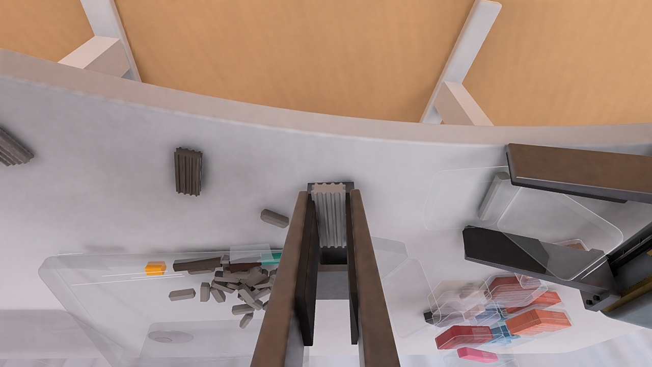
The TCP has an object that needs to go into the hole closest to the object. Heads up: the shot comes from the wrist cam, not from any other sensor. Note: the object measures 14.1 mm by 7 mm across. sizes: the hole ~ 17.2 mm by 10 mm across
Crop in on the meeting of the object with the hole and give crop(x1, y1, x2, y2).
crop(290, 150, 420, 280)
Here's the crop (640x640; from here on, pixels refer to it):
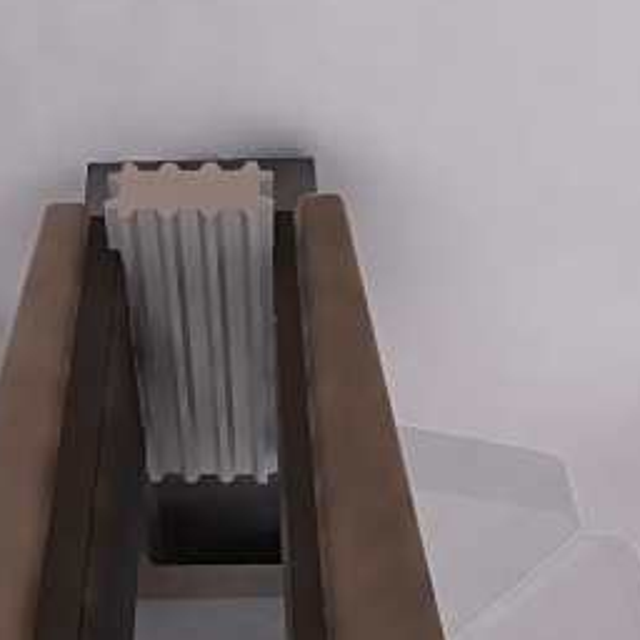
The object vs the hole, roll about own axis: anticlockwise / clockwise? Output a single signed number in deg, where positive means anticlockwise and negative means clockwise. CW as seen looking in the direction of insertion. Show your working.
Across its leading end, its midline runs from [140, 453] to [278, 454]
Matched to the hole, that would run from [140, 455] to [278, 452]
So it's rolled about 2° clockwise
So: -2
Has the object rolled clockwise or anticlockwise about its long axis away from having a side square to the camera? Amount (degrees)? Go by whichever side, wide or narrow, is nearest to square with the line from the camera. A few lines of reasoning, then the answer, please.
Across its leading end, its midline runs from [140, 453] to [278, 454]
Square to the camera, that would run from [140, 459] to [278, 448]
So it's rolled about 6° clockwise
So: 6° clockwise
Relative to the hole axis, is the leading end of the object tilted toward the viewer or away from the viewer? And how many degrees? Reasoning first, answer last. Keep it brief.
If it were straight, the object would be seen about 31° from end-on
It's seen about 38° from end-on
Its back end leans 38 - 31 = 7° away from the viewer, so its leading end points toward the viewer
So: 7° toward
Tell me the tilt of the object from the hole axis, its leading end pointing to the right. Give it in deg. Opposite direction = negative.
0
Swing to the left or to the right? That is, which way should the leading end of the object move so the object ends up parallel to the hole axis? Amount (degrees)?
0°
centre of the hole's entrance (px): [218, 522]
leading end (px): [209, 454]
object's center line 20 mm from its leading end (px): [199, 319]
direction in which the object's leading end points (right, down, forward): [0.06, 0.76, 0.65]
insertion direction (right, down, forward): [0.05, 0.68, 0.73]
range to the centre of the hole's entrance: 15.5 cm
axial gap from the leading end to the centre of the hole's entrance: 14.2 mm
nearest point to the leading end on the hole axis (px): [214, 453]
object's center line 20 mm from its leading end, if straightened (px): [201, 337]
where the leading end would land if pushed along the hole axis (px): [213, 523]
